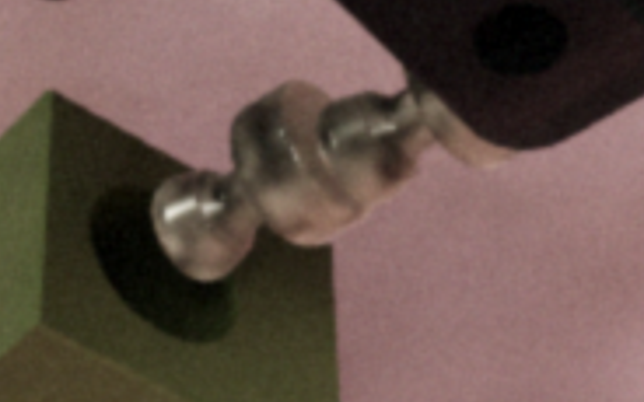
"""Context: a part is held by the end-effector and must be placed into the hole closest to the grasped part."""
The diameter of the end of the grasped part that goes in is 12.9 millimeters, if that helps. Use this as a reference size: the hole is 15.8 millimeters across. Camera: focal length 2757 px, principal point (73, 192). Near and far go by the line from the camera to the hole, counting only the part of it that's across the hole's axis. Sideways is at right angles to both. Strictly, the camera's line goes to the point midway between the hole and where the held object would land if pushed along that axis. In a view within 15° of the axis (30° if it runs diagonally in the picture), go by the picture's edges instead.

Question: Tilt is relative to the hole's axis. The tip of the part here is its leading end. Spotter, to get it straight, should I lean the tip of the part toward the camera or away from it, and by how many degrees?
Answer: Away from the camera, 6°
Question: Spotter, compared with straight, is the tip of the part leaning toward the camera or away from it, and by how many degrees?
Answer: Toward the camera, 6°
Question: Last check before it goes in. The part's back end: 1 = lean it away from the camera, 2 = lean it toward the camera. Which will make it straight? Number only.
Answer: 2
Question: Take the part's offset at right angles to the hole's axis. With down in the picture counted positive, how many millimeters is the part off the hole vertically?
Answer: -0.8 mm
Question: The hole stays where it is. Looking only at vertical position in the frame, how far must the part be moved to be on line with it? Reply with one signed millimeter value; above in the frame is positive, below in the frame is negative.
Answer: -0.8 mm
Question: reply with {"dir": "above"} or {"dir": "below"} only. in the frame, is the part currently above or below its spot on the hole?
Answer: {"dir": "above"}
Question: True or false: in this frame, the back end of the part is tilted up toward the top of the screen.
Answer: False
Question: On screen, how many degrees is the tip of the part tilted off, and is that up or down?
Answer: 10°, up
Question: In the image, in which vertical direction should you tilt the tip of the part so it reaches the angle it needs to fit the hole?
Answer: Down
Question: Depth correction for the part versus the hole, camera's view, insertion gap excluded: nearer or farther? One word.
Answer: nearer
